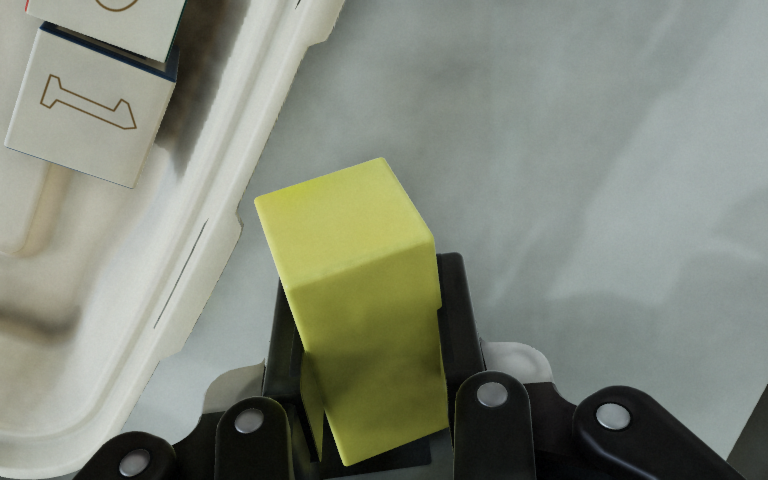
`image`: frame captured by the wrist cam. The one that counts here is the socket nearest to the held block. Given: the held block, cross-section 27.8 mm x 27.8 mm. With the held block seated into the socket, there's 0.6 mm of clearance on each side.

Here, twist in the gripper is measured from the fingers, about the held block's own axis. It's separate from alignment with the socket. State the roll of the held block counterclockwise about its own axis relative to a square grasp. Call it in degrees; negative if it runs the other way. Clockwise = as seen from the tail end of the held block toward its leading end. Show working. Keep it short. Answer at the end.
Across its leading end, its midline runs from (328, 421) to (434, 380)
Square in the fingers, that would run from (325, 407) to (438, 394)
So it's rolled about 17° counterclockwise
Answer: +17

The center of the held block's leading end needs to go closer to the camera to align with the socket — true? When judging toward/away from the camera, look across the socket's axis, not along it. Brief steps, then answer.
Leading end at (382, 400), socket at (365, 419)
Gap along the axis ≈ 3.6 mm
Pushed straight in, it lands at (384, 409)
Its miss has a component of 5.4 px farther from the camera
Scale that way ≈ 3.4 px/mm
Offset = 5.4 / 3.4 = 1.6 mm
Answer: Yes

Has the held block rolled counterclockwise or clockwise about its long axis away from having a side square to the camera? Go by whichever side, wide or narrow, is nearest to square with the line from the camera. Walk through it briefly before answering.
Across its leading end, its midline runs from (328, 421) to (434, 380)
Square to the camera, that would run from (326, 414) to (437, 386)
So it's rolled about 8° counterclockwise
Answer: Counterclockwise

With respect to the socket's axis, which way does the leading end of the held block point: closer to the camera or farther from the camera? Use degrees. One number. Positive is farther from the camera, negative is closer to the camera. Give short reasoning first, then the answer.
If it were straight, the held block would be seen about 36° from end-on
It's seen about 35° from end-on
Its tail end leans 36 - 35 = 1° closer to the camera, so its leading end points farther from the camera
Answer: +1

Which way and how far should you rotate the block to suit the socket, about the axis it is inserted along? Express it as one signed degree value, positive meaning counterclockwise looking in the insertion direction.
-15°

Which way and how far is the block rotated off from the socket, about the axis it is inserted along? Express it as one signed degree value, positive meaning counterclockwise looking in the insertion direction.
+15°

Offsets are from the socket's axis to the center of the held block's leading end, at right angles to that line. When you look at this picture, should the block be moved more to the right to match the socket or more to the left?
left

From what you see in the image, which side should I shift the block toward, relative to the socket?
The left

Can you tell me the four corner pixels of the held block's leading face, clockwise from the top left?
(313, 377), (414, 340), (457, 425), (344, 469)

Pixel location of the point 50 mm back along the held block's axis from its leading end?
(347, 254)

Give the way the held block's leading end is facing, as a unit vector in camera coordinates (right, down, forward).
[0.13, 0.73, 0.67]

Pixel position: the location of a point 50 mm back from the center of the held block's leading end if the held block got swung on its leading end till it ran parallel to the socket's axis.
(348, 251)
